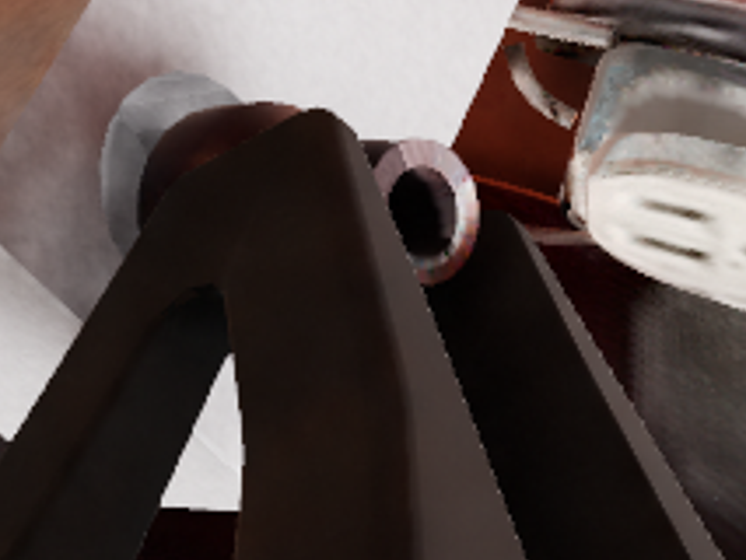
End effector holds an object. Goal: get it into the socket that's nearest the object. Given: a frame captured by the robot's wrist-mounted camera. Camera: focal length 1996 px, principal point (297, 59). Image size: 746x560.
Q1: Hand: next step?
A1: Swing the object's back end 4 degrees toward the top of the picture and 7 degrees to the far side, pivoting on its leading end. Move the object 1.7 mm toward the top of the picture. Then guide it straight in.
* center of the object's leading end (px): (214, 211)
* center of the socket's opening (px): (194, 191)
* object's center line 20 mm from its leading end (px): (386, 217)
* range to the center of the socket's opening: 15.3 cm
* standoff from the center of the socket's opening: 1.7 mm
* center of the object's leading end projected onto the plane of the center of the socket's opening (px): (199, 213)
